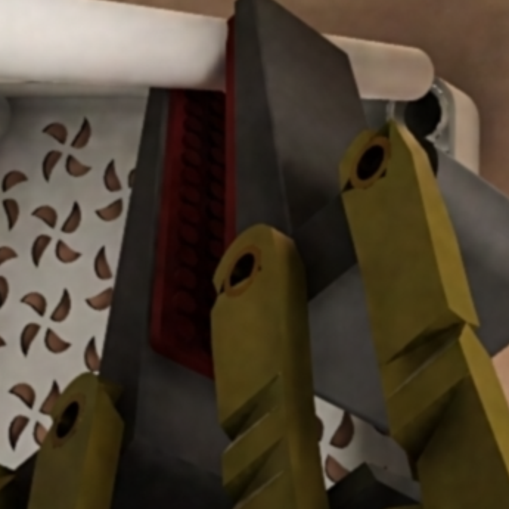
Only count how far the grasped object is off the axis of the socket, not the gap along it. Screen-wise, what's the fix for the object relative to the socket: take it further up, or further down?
Take it further down on the screen.

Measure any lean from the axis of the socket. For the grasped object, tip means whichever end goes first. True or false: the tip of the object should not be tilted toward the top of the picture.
True

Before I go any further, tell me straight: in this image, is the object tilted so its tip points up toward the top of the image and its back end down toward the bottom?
Yes

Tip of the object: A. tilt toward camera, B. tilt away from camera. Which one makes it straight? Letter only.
B
